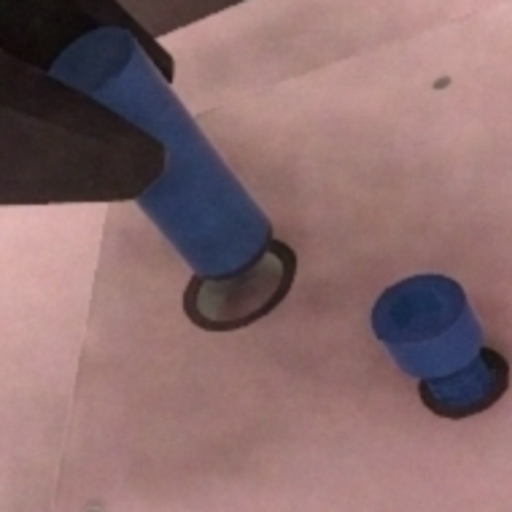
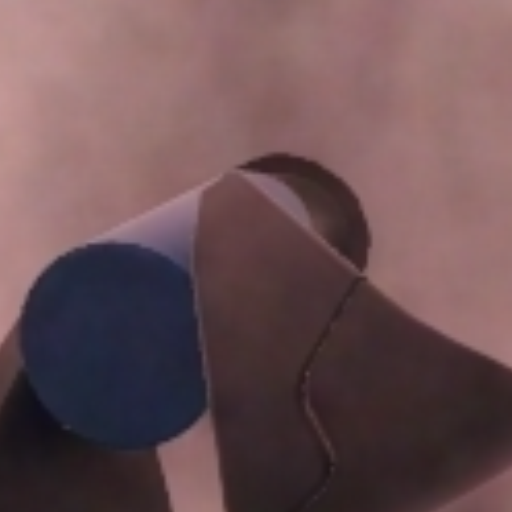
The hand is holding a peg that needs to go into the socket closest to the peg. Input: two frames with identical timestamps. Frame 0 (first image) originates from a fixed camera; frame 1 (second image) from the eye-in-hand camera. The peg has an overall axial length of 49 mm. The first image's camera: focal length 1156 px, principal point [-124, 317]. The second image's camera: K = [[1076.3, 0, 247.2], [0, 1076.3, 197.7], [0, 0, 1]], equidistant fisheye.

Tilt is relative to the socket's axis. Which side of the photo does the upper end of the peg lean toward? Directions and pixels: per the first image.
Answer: The left.
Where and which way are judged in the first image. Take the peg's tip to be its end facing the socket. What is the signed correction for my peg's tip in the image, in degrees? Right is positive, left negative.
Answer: -2°
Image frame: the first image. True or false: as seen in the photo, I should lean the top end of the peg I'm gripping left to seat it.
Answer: False
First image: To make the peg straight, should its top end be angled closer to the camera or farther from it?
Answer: It should be angled farther from the camera.
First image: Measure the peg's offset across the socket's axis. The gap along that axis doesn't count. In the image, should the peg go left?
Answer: Yes
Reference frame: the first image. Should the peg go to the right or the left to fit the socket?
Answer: It should go to the left.
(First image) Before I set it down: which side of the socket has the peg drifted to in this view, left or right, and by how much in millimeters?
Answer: Right, 3.0 millimeters
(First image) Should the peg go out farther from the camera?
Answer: Yes
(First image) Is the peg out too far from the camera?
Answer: No
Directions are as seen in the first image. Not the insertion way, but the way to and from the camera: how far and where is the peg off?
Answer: 0.8 mm too close to the camera
